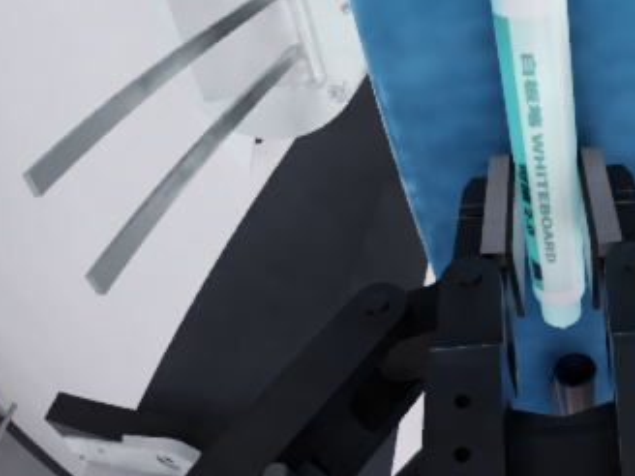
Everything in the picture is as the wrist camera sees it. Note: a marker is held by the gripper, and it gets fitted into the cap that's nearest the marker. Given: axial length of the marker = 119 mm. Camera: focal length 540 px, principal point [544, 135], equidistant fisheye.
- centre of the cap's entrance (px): [574, 369]
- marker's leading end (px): [563, 326]
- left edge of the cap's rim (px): [556, 371]
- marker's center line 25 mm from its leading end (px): [557, 277]
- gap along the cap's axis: 29.4 mm
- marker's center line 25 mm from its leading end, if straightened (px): [557, 273]
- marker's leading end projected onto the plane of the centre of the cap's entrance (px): [568, 375]
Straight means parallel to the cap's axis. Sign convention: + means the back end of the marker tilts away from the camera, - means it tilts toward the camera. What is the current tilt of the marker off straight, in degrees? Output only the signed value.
-3
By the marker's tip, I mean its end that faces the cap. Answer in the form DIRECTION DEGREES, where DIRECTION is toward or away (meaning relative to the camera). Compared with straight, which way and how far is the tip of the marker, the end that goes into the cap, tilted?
away 3
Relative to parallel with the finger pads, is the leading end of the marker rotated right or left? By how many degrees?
0 degrees
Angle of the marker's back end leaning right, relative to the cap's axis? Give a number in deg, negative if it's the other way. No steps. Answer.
0
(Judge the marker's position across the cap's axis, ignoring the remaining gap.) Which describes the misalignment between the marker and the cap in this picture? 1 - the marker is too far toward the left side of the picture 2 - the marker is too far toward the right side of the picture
1
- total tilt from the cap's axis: 3 degrees
